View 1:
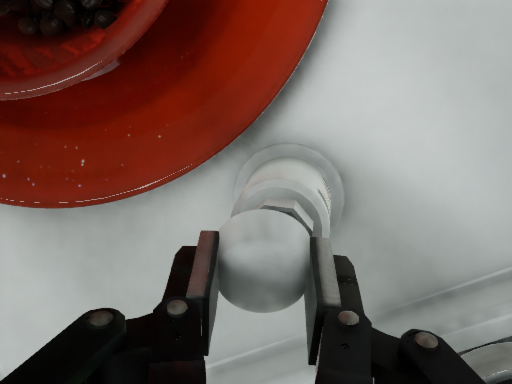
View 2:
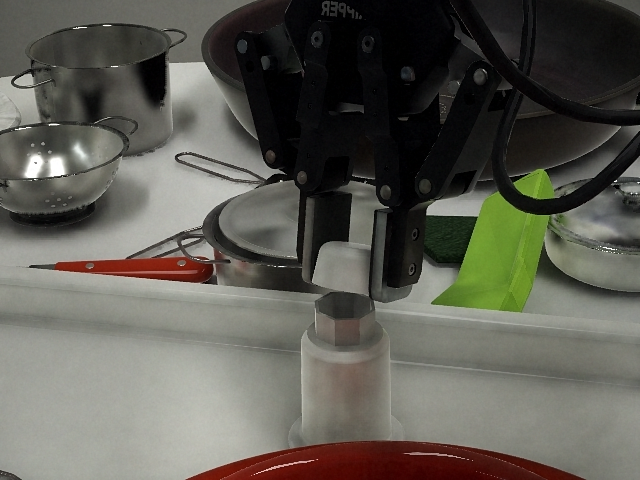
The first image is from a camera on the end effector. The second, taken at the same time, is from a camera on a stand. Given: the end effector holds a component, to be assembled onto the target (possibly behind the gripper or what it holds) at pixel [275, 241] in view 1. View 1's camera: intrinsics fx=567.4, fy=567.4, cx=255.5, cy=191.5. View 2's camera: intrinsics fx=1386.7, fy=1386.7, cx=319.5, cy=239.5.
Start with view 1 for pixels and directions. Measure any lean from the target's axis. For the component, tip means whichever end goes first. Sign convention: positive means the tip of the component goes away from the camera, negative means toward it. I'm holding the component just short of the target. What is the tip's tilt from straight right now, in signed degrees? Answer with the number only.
-20

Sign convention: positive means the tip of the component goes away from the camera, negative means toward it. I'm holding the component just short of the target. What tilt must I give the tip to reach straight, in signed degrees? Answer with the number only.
20

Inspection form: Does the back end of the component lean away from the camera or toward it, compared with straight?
The back end leans 20° away from the camera.

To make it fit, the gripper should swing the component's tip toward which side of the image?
Right

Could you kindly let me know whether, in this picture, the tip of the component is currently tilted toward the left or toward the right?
The tip is tilted toward the left.

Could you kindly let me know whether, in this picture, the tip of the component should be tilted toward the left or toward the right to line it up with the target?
The tip should be tilted toward the right.

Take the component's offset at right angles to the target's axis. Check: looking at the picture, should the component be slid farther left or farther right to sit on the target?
Farther right

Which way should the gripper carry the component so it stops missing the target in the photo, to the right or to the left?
It should carry it to the right.

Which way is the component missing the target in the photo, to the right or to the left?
It's missing it to the left.
